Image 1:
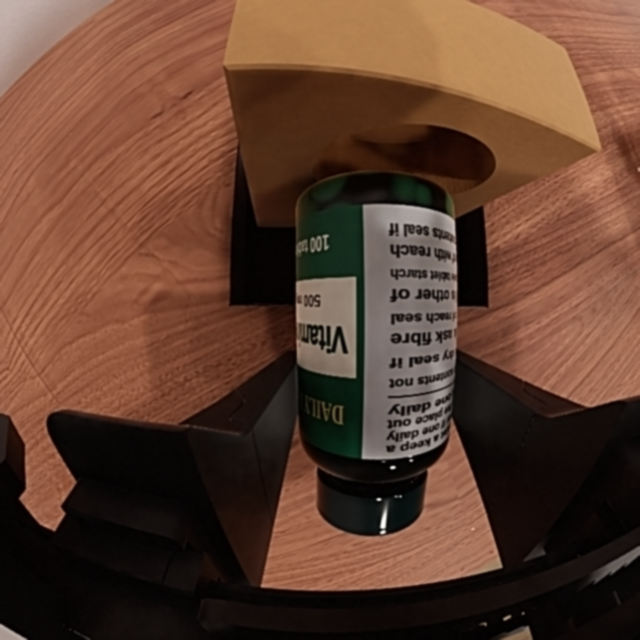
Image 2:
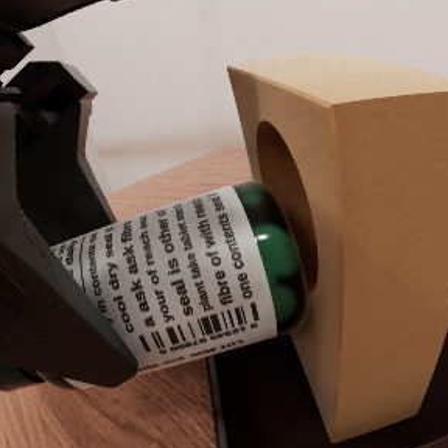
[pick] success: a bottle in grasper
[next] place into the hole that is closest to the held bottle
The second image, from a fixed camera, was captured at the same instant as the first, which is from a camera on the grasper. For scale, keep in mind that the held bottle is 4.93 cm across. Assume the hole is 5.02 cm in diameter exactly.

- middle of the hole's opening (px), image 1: [404, 171]
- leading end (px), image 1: [374, 194]
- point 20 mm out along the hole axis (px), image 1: [408, 242]
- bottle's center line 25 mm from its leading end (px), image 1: [376, 271]
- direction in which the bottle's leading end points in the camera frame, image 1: [-0.01, -1.00, -0.06]
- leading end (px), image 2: [285, 251]
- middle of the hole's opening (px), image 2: [284, 207]
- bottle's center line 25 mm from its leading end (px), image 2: [209, 274]
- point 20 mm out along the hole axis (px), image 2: [216, 225]
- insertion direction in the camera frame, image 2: [0.96, -0.26, -0.13]
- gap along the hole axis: 0.8 mm
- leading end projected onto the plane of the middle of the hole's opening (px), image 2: [287, 251]
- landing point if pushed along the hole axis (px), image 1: [374, 191]
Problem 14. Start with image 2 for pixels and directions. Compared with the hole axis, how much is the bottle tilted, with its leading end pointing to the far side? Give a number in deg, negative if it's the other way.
-1
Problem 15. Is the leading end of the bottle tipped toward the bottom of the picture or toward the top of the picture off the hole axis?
up
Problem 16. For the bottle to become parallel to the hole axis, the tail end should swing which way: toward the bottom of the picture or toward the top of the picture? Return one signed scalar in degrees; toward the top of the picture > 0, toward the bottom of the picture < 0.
2
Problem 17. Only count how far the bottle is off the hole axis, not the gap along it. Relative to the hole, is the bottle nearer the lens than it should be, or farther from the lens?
Farther
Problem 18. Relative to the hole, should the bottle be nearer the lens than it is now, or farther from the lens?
Nearer
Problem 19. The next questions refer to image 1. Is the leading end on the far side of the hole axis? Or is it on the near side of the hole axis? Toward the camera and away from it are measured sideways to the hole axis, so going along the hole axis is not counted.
far side
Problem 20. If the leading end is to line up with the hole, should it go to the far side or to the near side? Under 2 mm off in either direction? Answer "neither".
near side
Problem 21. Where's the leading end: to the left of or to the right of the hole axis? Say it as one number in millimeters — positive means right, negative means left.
-9.2
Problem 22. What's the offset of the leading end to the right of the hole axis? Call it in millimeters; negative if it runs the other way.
-9.2
